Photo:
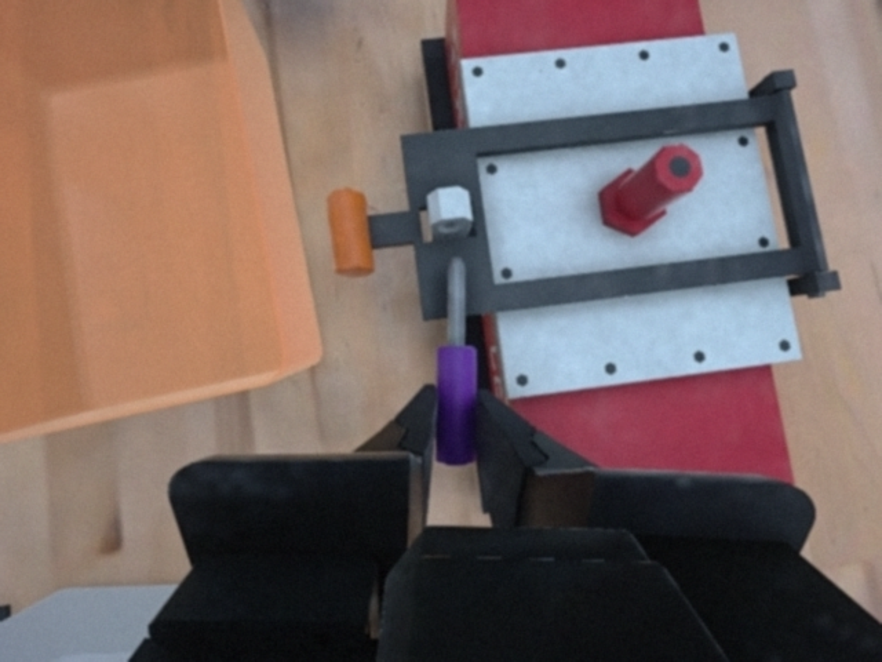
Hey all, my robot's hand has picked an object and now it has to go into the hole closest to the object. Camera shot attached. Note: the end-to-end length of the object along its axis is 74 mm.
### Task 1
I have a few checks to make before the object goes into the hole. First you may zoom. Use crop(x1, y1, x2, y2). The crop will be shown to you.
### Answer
crop(360, 150, 550, 340)
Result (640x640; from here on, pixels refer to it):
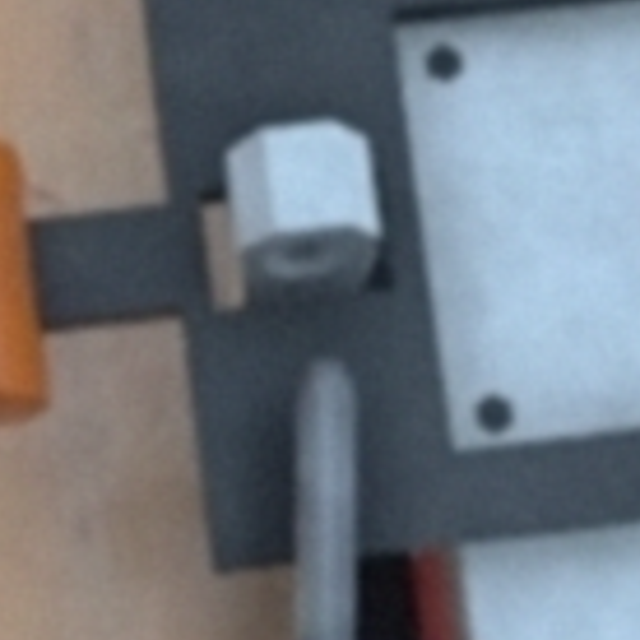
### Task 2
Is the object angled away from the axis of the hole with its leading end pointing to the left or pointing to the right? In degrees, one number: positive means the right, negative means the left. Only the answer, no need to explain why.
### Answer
7.7
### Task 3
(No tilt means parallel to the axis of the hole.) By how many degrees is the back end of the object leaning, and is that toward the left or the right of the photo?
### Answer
7.7°, toward the left.
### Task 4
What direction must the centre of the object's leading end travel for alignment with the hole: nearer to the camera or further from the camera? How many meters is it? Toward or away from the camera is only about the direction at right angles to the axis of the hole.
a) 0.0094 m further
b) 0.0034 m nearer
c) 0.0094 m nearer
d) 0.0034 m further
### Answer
d
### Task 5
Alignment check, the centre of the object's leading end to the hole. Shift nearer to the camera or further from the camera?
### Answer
Further
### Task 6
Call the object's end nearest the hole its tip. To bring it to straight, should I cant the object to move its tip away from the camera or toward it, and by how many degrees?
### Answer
Tip toward the camera, 4.9°
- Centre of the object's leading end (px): [326, 361]
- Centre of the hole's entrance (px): [308, 258]
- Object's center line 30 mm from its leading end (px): [324, 624]
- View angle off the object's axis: 68.7°
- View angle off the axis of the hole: 67.8°
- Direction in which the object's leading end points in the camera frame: [0.01, -0.99, 0.13]
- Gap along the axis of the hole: 0.0136 m
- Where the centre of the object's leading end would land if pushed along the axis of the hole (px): [311, 246]
